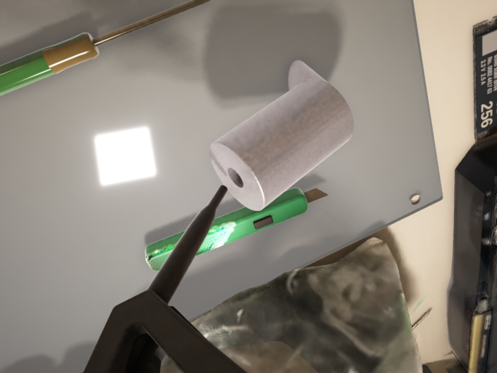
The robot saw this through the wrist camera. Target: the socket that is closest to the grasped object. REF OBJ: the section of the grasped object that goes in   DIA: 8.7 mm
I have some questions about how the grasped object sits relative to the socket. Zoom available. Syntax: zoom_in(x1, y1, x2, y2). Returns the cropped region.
zoom_in(150, 150, 260, 260)
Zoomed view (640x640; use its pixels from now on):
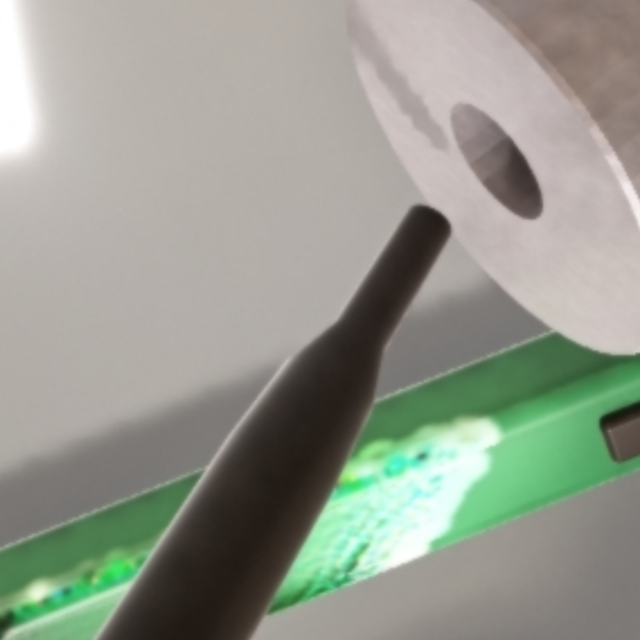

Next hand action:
Swing the grasped object's back end 17° up in the image and 23° away from the camera, pivoting on its leading end. Move the grasped object 1 mm up in the image and 5 mm towards the camera. Then push it straight in.

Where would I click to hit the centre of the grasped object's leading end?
(428, 223)

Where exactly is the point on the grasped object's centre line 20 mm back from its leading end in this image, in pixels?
(315, 407)

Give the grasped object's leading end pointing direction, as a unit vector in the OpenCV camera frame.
[0.37, -0.65, 0.66]

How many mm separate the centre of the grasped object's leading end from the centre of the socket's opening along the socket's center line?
6 mm

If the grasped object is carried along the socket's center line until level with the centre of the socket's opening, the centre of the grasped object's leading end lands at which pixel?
(482, 184)

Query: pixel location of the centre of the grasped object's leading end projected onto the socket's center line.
(441, 202)

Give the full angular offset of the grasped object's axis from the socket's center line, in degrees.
28

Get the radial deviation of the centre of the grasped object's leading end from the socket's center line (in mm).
5
